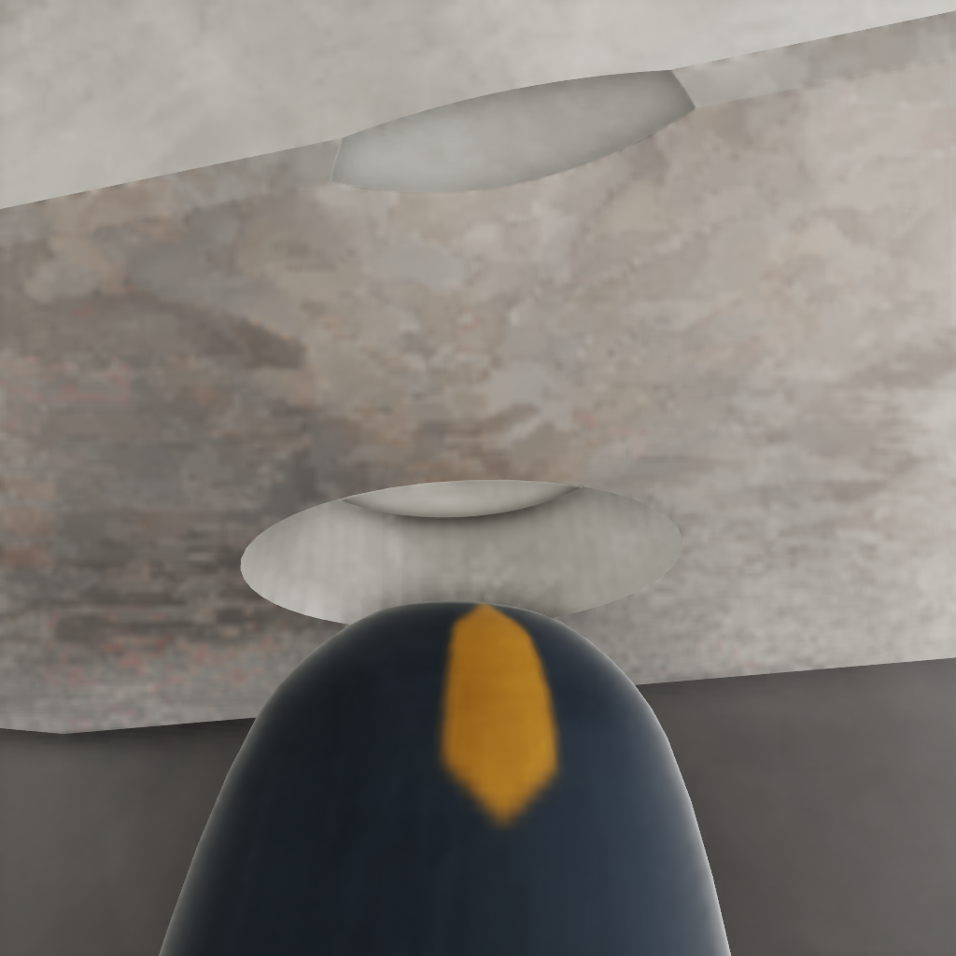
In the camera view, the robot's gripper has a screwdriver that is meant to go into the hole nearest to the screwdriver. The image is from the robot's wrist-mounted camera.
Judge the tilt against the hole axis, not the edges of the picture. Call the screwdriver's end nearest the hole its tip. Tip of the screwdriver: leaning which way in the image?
Right
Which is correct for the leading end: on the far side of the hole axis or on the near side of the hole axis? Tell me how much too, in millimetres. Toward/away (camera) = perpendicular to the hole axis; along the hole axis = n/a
0.0 mm
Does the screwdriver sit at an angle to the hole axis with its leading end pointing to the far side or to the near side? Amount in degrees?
near side, 2.6°
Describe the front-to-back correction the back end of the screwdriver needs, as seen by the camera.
Leaning toward the camera
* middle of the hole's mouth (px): (465, 578)
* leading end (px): (469, 614)
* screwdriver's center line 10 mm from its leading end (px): (460, 761)
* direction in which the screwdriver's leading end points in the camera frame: [0.05, -0.90, 0.43]
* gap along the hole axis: 2.9 mm
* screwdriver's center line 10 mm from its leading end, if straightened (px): (477, 760)
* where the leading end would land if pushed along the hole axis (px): (467, 577)
